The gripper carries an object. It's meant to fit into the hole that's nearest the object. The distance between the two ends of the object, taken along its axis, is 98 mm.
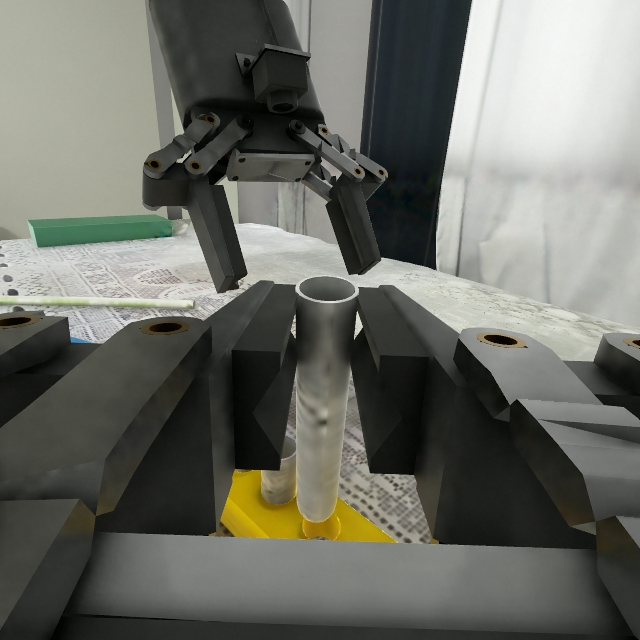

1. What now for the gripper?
Swing the object's back end 8° away from the viewer, pivoting on its lower end. Shift the object 3 mm to the right and 7 mm away from the viewer. Then push it straight in.
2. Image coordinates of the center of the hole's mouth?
(321, 525)
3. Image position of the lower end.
(316, 508)
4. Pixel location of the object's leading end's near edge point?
(315, 524)
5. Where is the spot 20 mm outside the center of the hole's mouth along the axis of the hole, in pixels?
(324, 491)
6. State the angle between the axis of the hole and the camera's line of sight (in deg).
38°
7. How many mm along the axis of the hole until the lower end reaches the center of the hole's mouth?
18 mm
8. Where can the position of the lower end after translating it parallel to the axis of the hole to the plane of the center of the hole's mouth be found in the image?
(314, 539)
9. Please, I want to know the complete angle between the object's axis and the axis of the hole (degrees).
8°
